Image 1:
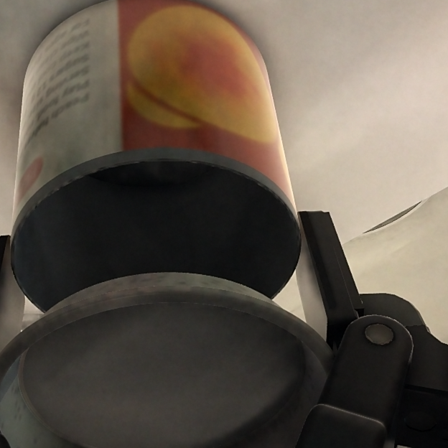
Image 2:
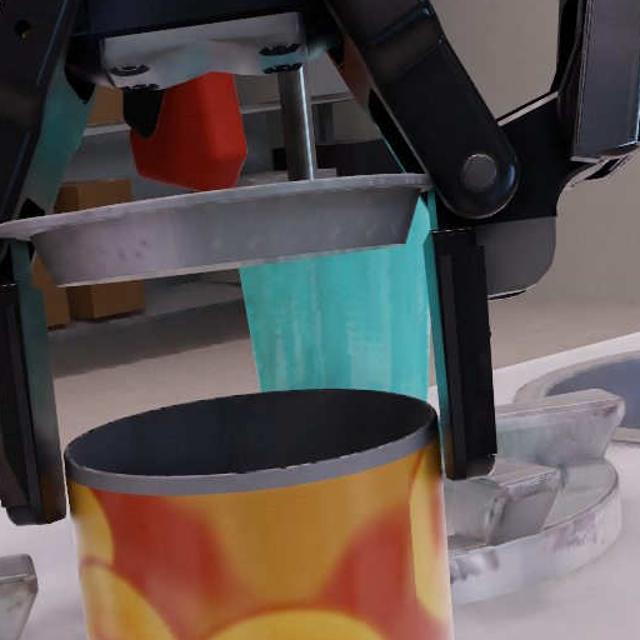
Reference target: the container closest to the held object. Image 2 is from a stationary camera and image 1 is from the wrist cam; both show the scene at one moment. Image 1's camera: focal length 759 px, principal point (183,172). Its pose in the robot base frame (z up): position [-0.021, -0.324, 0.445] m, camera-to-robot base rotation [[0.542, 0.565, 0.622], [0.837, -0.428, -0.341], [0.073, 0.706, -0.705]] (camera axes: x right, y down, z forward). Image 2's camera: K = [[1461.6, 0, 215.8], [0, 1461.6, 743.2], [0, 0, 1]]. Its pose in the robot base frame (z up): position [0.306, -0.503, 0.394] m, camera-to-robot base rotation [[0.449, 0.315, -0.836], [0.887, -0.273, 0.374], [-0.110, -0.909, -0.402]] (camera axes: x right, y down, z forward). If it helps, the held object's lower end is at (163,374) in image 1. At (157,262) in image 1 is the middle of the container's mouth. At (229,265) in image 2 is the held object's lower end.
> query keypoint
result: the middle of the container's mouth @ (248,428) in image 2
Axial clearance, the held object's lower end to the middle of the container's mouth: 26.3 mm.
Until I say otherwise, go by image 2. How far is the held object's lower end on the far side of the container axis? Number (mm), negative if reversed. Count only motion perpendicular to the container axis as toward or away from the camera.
-1

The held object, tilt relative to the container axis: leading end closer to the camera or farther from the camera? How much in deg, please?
7 deg closer
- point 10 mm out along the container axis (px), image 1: (160,300)
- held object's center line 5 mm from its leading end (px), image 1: (164,396)
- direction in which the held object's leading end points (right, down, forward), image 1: [-0.05, -0.62, 0.78]
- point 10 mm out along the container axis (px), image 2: (242,368)
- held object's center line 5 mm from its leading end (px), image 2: (226,232)
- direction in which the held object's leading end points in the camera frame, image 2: [0.11, 0.95, 0.29]
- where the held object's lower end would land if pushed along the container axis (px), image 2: (246,430)
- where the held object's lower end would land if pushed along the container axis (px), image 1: (156,265)

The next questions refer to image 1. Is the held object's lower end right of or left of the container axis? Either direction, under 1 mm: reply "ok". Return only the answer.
ok

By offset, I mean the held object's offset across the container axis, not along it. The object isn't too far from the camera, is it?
Yes, it is.

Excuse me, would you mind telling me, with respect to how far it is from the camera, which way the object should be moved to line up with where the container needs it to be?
Nearer the camera
